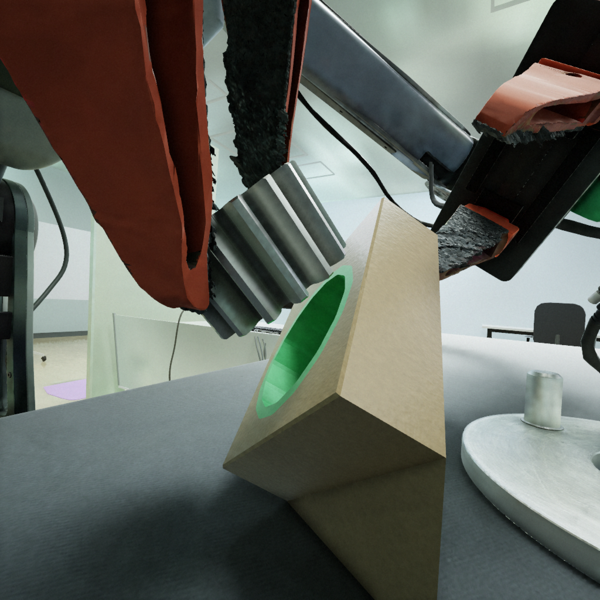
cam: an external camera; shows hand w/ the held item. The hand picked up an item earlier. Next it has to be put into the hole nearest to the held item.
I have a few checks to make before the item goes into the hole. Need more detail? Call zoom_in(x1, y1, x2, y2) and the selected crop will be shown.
zoom_in(100, 180, 460, 540)
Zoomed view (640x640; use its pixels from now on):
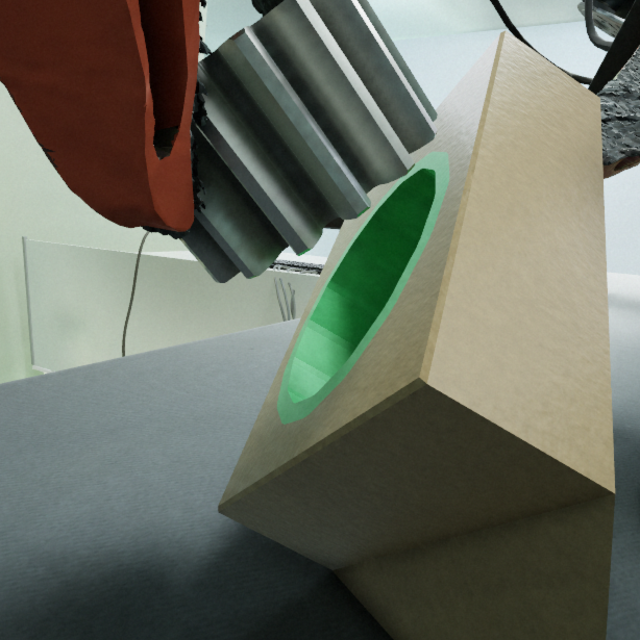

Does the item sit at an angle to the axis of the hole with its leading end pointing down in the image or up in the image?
Down

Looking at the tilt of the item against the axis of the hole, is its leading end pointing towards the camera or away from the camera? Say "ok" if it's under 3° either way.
Away

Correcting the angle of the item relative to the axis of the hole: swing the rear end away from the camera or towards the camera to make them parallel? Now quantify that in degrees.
Away, 11°

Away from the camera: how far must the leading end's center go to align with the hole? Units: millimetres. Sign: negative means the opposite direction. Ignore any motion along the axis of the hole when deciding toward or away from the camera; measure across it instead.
4.8

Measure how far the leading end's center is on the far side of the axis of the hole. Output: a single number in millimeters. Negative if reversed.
-4.8
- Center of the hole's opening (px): (357, 279)
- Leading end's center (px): (321, 191)
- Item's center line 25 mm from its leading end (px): (221, 54)
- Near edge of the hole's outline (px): (385, 305)
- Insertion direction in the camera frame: [0.84, 0.52, 0.16]
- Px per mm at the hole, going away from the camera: 1.3
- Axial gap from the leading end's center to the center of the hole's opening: 13.3 mm
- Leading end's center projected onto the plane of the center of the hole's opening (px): (392, 235)
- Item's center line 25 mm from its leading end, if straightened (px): (179, 103)
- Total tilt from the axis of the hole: 24°
